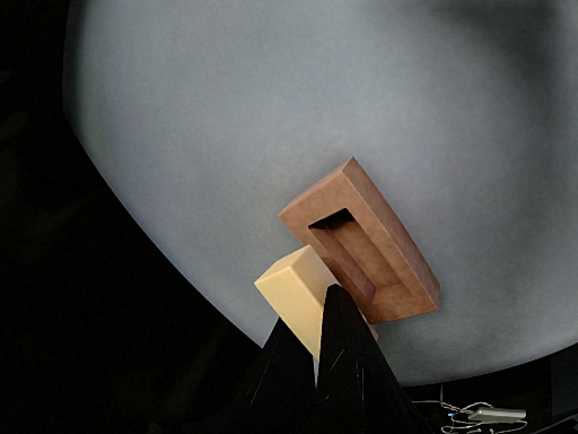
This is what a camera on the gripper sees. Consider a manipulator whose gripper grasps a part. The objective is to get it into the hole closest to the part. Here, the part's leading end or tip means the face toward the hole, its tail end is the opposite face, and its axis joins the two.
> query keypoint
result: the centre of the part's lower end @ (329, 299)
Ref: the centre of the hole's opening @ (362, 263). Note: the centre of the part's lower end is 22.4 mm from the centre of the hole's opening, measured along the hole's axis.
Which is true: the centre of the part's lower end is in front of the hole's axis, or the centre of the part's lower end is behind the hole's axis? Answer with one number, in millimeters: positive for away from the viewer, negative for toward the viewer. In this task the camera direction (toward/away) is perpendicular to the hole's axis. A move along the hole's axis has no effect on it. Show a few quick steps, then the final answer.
Leading end at (329, 299), hole at (362, 263)
Gap along the axis ≈ 22.4 mm
Pushed straight in, it lands at (344, 269)
Its miss has a component of 13.0 px away from the viewer
Scale that way ≈ 1.32 px/mm
Offset = 13.0 / 1.32 = 9.8 mm
So: 9.8
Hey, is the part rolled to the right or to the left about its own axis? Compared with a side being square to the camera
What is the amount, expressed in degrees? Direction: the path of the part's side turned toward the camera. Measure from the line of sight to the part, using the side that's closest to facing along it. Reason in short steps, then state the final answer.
Across its leading end, its midline runs from (292, 251) to (360, 340)
Square to the camera, that would run from (276, 271) to (383, 326)
So it's rolled about 32° to the right
So: 32° right
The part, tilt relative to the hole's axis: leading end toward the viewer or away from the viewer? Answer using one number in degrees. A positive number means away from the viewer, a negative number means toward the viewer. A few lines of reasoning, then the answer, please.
If it were straight, the part would be seen about 55° from end-on
It's seen about 41° from end-on
Its tail end leans 55 - 41 = 14° toward the viewer, so its leading end points away from the viewer
So: 14
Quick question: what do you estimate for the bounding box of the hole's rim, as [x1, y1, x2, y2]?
[307, 209, 412, 303]
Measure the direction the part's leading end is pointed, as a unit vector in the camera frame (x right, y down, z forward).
[0.43, -0.31, 0.85]
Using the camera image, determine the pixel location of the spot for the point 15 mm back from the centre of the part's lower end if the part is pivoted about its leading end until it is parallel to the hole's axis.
(316, 323)
